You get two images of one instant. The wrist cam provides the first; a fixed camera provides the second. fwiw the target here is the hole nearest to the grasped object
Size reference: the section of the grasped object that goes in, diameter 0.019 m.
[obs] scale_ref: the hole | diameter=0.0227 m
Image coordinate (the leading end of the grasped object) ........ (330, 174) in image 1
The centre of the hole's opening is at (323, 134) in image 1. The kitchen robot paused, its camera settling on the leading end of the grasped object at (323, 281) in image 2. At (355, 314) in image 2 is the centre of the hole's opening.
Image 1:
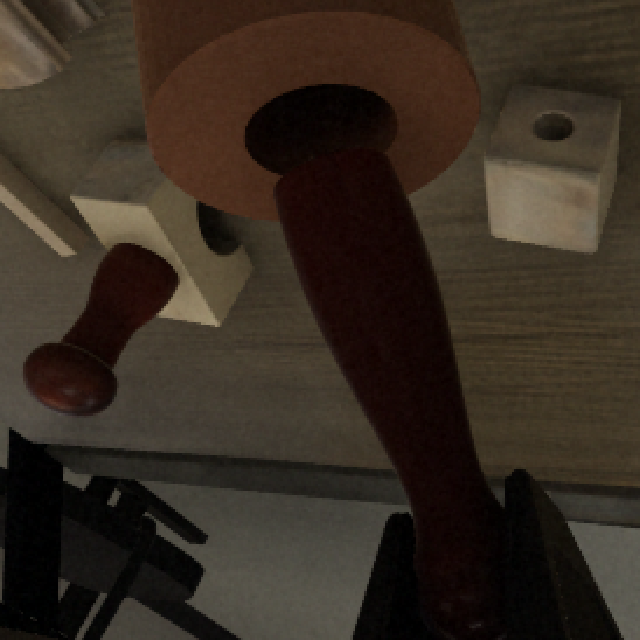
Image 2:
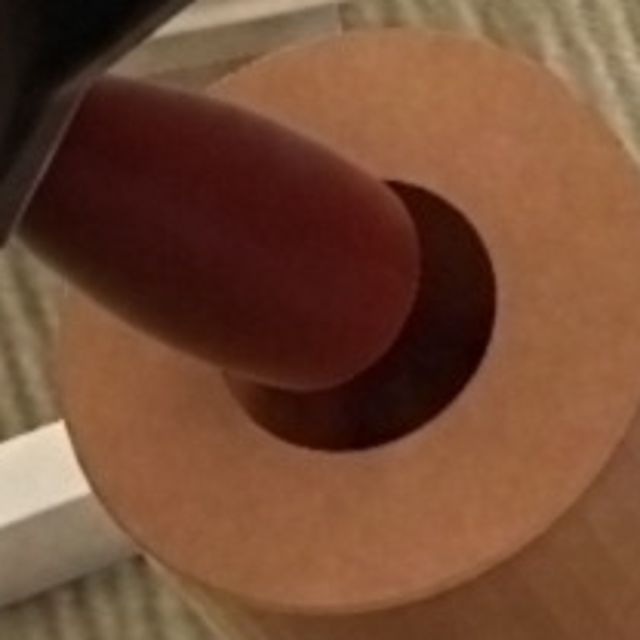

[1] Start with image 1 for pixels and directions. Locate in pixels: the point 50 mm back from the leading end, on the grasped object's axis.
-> (446, 498)
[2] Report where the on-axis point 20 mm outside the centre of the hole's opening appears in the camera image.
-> (346, 250)
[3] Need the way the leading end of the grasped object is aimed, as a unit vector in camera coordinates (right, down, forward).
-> [-0.35, -0.93, 0.13]
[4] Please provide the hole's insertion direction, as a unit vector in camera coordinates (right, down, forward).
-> [-0.25, -0.90, 0.37]
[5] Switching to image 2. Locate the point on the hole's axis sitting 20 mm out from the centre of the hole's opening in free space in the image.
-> (274, 214)
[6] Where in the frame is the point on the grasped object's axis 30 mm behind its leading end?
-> (112, 178)
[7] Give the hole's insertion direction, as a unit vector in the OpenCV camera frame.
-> [0.29, 0.35, 0.89]
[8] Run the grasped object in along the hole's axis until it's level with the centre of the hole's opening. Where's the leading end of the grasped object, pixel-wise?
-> (350, 314)
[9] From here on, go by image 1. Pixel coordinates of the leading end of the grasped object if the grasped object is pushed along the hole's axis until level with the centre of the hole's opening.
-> (323, 136)
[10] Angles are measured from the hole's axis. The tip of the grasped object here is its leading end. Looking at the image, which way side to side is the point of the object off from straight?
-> Left
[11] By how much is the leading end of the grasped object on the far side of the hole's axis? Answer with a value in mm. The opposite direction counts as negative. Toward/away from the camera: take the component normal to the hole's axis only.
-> 0
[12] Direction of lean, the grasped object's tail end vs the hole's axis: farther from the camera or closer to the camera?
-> Farther
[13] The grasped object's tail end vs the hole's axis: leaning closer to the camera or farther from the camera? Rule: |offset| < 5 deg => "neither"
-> Farther
